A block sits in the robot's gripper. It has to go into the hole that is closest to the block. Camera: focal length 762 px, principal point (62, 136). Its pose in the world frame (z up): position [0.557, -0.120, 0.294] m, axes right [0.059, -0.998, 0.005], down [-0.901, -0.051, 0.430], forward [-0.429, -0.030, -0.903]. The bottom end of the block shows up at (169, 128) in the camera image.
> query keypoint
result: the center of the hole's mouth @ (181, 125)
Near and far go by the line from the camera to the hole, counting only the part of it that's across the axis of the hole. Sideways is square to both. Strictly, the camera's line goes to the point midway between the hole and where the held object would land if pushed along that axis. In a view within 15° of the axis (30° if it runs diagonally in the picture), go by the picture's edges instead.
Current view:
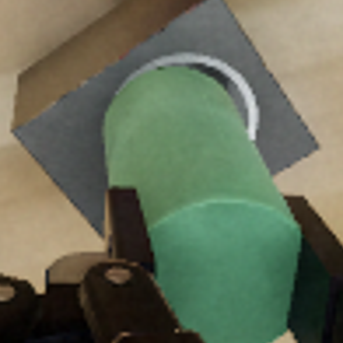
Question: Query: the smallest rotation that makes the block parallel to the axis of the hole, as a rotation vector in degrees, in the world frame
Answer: [0, 0, 0]
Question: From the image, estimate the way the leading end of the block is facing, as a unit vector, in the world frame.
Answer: [0.00, -0.01, -1.00]
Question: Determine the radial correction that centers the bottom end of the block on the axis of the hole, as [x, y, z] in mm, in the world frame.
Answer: [-0.4, -4.0, 0.0]
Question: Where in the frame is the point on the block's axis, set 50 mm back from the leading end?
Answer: (197, 220)
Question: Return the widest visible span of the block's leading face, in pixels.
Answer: 134 px
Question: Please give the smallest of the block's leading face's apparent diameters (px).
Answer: 119 px
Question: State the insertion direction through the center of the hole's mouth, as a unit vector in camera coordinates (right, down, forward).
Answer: [-0.01, -0.43, 0.90]
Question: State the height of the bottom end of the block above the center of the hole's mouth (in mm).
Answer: 3.5 mm
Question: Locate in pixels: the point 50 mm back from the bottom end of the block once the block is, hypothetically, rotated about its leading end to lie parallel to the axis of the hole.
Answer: (199, 221)
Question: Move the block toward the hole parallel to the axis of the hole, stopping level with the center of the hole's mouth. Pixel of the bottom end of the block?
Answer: (168, 123)
